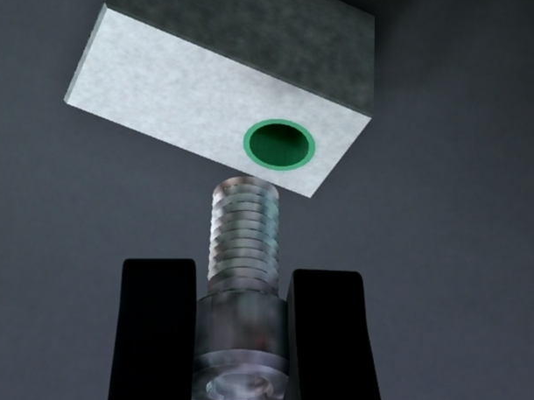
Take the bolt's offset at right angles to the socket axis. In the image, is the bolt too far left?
Yes

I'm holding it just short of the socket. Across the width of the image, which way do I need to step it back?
To the right.

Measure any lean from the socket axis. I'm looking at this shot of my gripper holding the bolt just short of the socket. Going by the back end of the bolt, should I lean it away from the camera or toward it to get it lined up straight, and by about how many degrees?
Toward the camera, 4°

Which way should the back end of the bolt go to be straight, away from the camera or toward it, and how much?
Toward the camera, 4 degrees.

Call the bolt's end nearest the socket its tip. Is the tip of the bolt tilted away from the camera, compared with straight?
No

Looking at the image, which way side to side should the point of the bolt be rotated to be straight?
Right

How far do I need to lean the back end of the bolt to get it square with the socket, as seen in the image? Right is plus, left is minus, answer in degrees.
-6°

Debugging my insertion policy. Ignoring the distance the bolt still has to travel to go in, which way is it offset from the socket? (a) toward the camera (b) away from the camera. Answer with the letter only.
a
